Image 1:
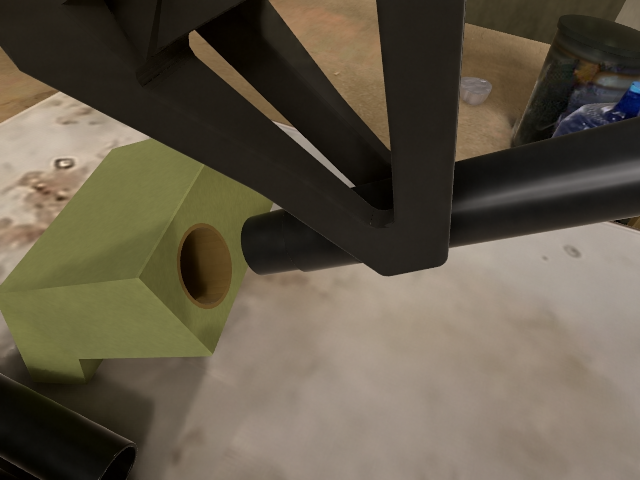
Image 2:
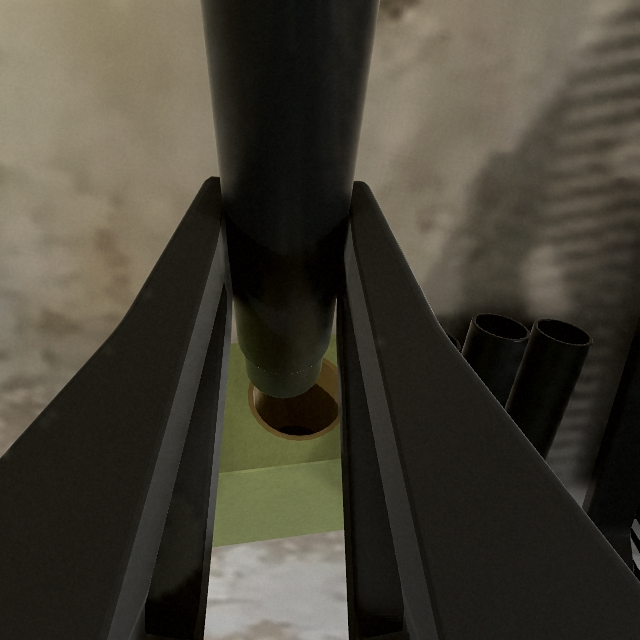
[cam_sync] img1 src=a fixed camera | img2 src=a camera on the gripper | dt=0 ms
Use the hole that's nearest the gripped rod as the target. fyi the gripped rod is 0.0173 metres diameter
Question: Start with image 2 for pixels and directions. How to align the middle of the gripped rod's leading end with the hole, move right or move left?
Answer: Right
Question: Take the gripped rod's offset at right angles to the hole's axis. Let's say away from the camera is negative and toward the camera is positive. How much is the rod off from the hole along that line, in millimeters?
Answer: +1.8 mm
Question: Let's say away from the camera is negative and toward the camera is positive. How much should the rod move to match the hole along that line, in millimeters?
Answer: -1.8 mm
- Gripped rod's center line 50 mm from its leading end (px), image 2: (286, 192)
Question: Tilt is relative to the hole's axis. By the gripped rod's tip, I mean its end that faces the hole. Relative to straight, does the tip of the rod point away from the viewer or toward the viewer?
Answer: away
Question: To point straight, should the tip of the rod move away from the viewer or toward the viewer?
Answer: toward
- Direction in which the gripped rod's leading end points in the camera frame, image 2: [-0.06, 0.52, 0.85]
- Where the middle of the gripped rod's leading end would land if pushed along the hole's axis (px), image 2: (282, 400)
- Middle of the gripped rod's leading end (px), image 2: (283, 363)
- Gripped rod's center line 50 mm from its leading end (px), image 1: (456, 204)
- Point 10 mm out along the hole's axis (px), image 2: (300, 370)
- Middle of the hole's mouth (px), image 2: (298, 393)
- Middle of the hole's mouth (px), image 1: (206, 265)
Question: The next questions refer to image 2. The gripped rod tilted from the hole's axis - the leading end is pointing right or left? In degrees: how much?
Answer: Right, 0.3 degrees
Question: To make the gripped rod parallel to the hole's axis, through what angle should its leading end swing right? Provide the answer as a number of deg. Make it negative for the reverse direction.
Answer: -0.3
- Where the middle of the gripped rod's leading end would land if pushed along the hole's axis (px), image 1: (209, 252)
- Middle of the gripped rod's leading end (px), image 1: (258, 245)
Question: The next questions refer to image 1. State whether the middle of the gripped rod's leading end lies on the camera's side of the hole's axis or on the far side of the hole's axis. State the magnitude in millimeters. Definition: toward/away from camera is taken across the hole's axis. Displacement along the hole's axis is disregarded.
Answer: Far side, 1.9 mm
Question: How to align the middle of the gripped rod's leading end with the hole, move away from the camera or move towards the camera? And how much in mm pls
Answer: Towards, 1.9 mm
